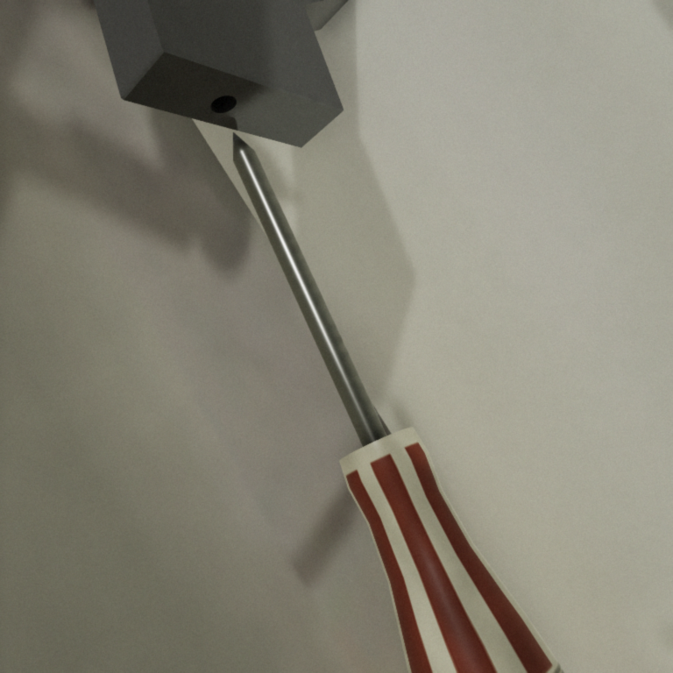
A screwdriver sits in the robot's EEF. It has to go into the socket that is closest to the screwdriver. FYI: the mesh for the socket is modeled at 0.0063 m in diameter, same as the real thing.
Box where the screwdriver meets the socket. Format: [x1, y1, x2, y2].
[130, 80, 320, 270]
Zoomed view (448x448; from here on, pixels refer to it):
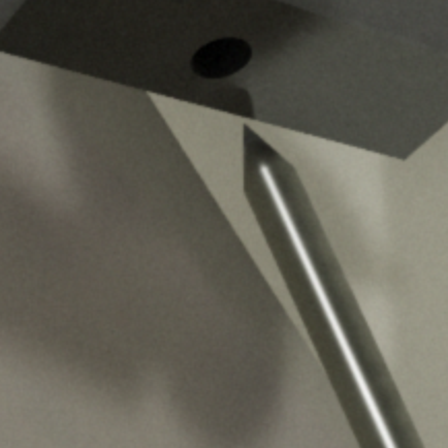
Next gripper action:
Tilt the screwdriver's back end 6° to the left and 4° toward the viewer, pivoting on its leading end. Then push it straight in.
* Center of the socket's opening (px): x=221, y=58
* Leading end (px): x=242, y=121
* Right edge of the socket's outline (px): x=251, y=49
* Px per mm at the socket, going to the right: 10.1
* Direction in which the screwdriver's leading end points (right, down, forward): [-0.41, -0.89, 0.22]
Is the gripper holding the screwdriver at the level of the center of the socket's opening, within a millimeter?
No
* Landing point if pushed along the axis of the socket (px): x=222, y=59
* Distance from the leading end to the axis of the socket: 0.2 mm
